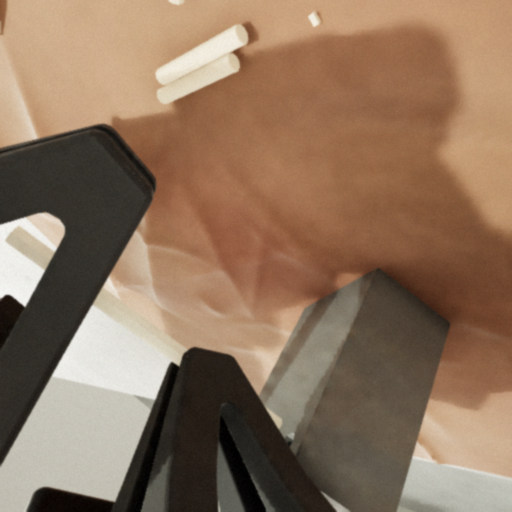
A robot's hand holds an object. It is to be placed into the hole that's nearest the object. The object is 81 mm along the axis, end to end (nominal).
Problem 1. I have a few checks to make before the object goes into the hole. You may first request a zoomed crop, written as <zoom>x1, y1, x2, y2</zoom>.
<zoom>230, 390, 330, 490</zoom>
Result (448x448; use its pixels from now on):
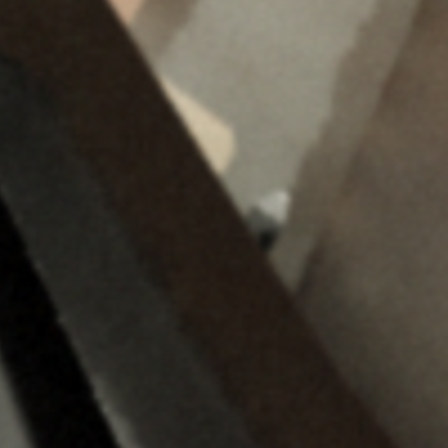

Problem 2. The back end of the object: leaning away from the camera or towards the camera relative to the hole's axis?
Towards

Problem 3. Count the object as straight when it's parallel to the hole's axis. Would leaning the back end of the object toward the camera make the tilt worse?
Yes
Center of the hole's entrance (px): [253, 237]
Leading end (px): [207, 160]
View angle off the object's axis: 58°
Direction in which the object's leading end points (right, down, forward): [0.72, 0.63, 0.29]
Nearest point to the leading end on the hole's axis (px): [187, 191]
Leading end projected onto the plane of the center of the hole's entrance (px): [273, 206]
